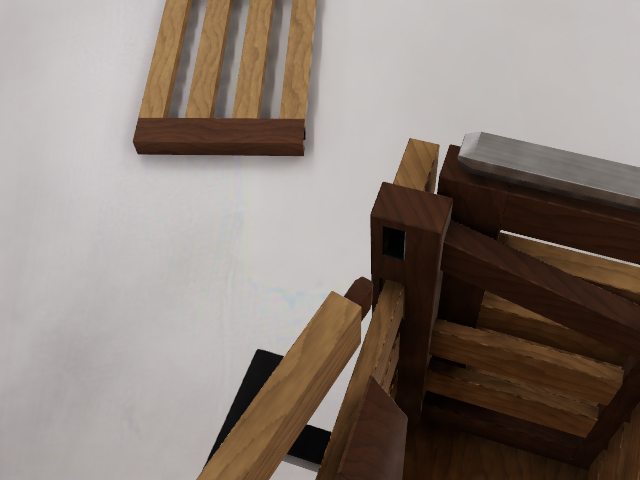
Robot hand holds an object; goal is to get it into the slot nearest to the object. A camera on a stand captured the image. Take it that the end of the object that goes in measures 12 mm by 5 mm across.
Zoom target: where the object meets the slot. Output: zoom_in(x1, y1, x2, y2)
zoom_in(220, 170, 520, 470)
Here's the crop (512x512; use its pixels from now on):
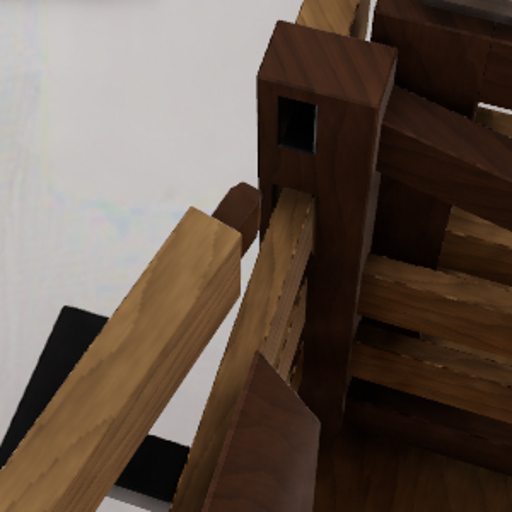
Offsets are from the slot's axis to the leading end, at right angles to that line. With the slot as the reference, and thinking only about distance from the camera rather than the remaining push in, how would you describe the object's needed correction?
Further from the camera
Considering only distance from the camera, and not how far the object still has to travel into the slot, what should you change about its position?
Move it farther from the camera
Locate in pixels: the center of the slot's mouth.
[297, 127]
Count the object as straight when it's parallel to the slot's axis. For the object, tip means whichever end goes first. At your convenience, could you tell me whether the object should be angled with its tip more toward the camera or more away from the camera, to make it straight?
Away
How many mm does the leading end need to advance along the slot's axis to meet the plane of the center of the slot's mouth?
16.5 mm
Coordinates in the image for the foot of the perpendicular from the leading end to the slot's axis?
[267, 211]
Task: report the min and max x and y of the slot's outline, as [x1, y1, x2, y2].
[279, 98, 315, 154]
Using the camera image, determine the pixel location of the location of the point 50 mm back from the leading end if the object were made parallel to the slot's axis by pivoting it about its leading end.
[143, 503]
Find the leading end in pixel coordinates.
[252, 201]
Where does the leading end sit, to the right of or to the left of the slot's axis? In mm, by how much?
left, 2.8 mm
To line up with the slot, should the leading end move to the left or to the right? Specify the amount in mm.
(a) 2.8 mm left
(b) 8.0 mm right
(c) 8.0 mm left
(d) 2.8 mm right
d
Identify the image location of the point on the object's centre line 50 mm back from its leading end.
[67, 467]
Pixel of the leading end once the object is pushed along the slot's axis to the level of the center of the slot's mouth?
[282, 116]
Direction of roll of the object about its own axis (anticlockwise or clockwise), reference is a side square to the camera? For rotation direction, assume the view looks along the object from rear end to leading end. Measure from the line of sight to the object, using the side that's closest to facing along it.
anticlockwise
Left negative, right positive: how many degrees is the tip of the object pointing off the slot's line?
14°
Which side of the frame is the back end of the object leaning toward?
Left
